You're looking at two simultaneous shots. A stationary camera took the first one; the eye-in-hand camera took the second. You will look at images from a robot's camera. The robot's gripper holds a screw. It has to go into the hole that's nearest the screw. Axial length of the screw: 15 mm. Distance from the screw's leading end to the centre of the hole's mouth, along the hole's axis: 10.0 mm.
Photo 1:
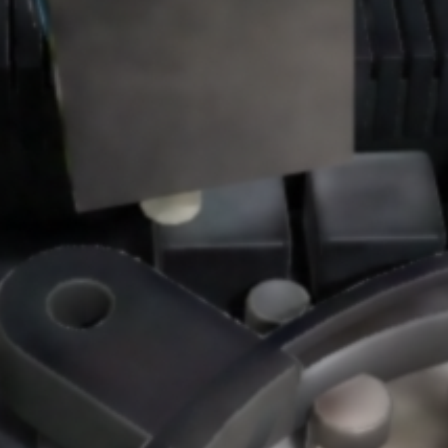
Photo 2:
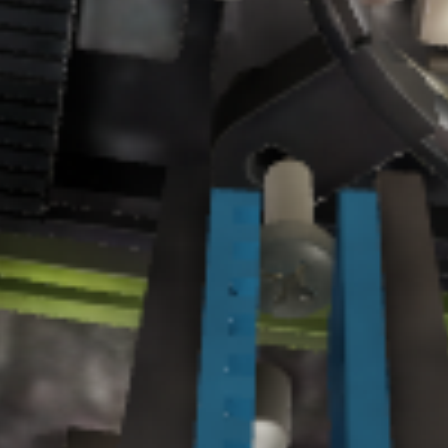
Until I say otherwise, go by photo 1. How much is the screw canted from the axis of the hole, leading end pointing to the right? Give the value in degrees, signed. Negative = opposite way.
0
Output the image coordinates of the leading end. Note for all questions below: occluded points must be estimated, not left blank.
(171,206)
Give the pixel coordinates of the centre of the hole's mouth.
(80,304)
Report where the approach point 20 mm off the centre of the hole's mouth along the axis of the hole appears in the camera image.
(75,93)
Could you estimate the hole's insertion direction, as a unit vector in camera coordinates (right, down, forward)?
[-0.16, 0.72, 0.68]
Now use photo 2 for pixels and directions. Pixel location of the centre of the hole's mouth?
(270,167)
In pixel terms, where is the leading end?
(288,175)
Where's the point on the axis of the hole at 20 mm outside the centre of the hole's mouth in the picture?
(268,301)
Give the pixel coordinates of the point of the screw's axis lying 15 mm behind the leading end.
(289,282)
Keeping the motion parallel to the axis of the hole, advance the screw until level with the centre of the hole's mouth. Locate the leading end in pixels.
(288,114)
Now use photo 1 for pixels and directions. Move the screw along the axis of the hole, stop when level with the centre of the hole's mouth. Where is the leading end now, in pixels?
(169,306)
